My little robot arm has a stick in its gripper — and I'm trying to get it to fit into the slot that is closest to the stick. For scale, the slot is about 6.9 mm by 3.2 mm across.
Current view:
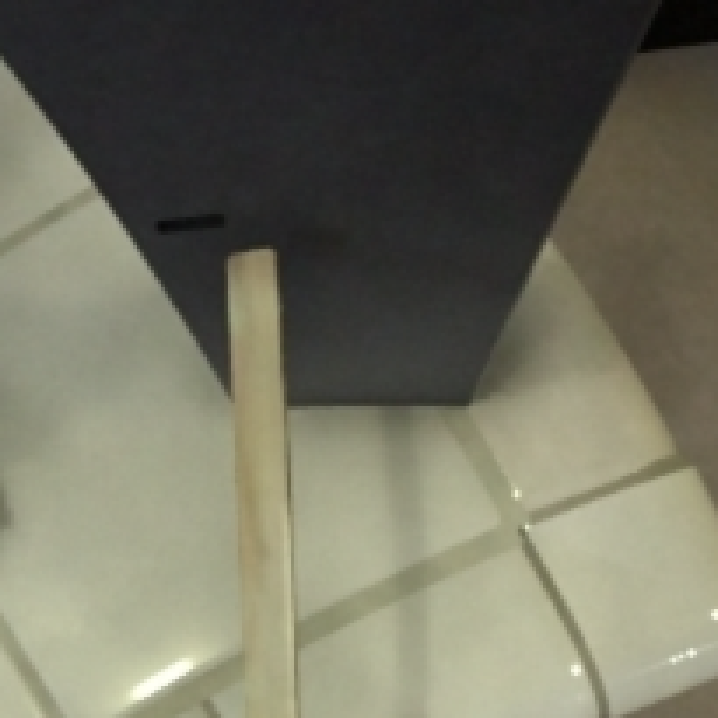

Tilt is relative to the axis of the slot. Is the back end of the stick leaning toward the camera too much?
Yes

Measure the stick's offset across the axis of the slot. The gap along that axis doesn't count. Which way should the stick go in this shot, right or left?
It should go left.
